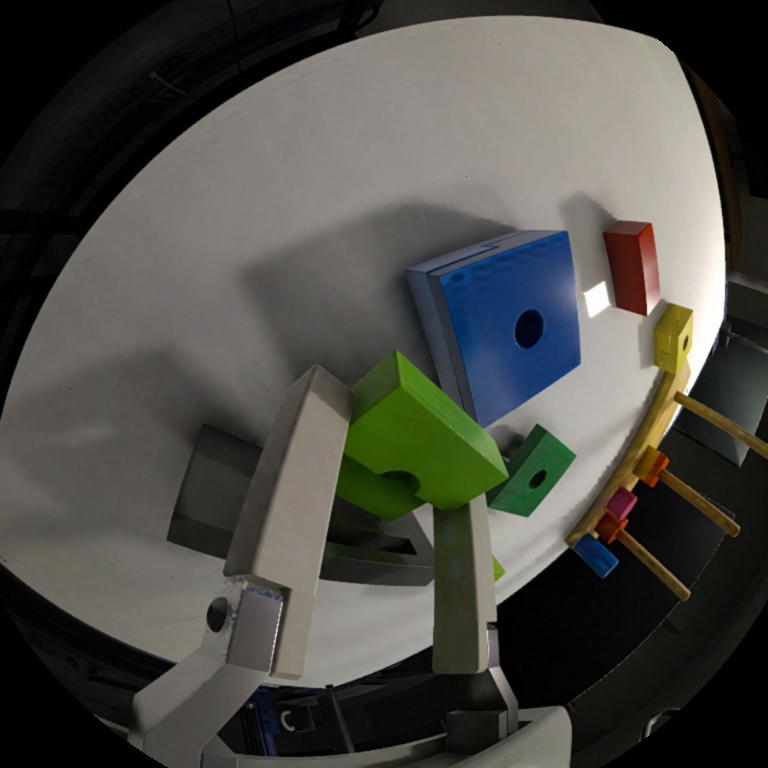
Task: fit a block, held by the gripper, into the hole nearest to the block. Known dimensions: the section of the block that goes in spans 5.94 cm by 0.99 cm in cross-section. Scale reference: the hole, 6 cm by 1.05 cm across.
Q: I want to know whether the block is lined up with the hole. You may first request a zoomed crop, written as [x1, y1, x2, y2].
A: [180, 290, 490, 600]
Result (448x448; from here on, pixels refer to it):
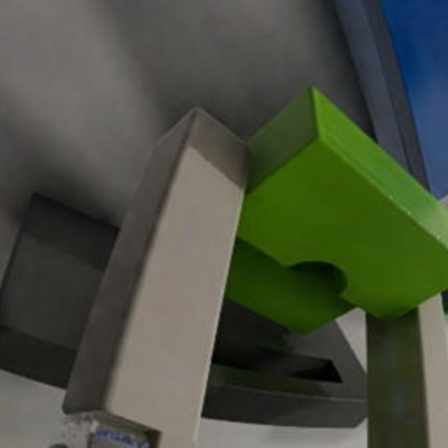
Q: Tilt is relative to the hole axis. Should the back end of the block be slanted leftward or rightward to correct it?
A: It should be slanted leftward.
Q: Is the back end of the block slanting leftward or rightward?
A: It slants rightward.
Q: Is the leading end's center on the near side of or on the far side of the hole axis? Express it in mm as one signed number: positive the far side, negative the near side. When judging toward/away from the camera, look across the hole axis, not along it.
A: 10
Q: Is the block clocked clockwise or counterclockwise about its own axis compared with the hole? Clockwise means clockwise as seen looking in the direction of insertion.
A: Clockwise
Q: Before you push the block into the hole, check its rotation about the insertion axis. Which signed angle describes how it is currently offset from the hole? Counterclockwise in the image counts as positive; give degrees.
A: -6°
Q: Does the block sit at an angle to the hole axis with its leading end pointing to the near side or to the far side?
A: Far side
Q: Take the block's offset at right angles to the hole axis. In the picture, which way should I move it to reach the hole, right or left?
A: right
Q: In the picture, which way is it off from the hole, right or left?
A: left
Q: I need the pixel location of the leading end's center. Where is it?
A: x=234, y=287
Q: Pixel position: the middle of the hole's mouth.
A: x=259, y=359
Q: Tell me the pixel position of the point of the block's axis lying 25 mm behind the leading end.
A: x=293, y=248
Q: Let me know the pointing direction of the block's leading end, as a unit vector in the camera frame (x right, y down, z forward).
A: [-0.70, 0.60, 0.38]
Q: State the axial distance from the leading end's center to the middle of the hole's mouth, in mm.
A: 8
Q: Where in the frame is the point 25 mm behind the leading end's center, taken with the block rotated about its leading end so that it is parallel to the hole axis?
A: x=279, y=223
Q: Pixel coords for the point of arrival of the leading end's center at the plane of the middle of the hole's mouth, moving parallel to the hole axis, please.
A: x=220, y=306
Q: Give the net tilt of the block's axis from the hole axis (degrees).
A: 20
